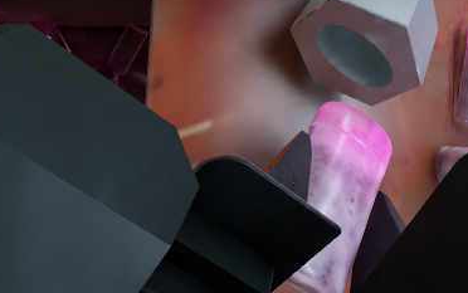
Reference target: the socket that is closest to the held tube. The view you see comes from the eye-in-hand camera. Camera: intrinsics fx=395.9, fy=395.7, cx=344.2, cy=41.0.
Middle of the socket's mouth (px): [354, 57]
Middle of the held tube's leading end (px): [358, 123]
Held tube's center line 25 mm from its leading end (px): [337, 174]
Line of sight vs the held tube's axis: 58°
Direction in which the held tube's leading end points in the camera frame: [0.35, -0.65, 0.67]
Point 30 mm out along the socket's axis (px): [328, 108]
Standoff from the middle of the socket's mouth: 19 mm
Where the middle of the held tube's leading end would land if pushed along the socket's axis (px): [371, 91]

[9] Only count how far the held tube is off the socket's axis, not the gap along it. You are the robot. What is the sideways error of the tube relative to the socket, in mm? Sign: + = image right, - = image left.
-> +13 mm

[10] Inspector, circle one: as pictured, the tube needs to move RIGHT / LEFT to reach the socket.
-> Left

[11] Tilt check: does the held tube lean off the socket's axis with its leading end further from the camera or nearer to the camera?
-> Nearer

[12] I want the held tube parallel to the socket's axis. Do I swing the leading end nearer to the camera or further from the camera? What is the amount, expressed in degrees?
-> 3° further

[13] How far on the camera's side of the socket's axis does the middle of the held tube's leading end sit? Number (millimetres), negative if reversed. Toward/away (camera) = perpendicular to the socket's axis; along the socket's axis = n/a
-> -16

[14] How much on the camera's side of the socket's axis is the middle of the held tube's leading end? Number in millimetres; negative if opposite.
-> -16
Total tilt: 3°
